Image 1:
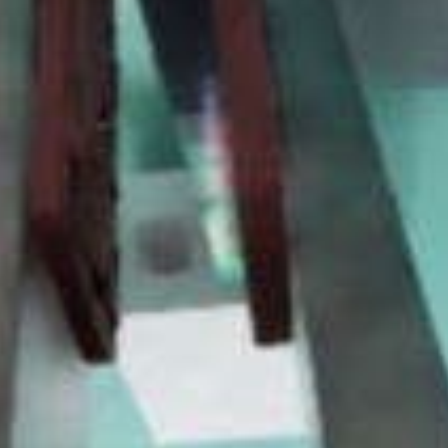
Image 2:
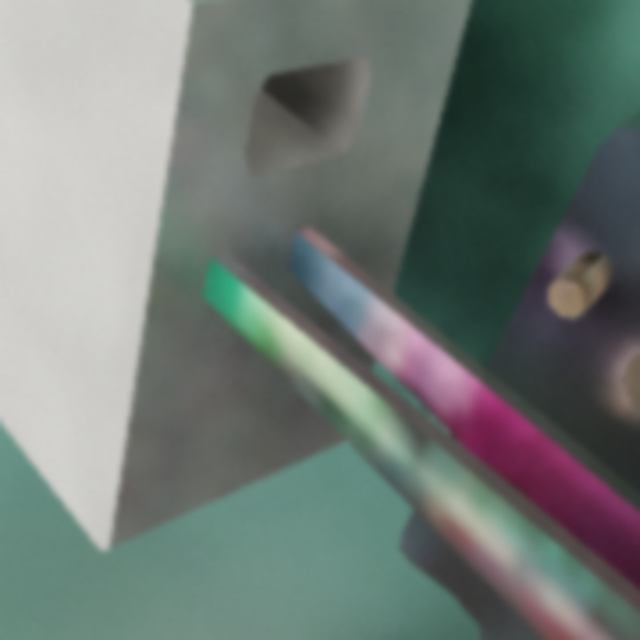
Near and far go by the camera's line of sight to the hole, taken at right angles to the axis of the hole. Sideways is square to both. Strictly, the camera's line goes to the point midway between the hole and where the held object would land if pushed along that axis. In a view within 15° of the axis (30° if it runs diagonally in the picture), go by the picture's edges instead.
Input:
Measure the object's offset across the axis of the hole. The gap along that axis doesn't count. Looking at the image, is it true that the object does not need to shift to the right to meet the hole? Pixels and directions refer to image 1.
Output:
Yes
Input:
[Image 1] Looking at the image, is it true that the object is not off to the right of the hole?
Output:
No
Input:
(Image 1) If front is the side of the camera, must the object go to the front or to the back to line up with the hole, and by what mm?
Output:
To the back, 4.5 mm.
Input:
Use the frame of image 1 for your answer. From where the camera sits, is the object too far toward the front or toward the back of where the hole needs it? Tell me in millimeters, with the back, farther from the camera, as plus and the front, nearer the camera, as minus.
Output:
-4.5 mm
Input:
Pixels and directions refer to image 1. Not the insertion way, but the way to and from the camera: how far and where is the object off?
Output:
4.5 mm too close to the camera
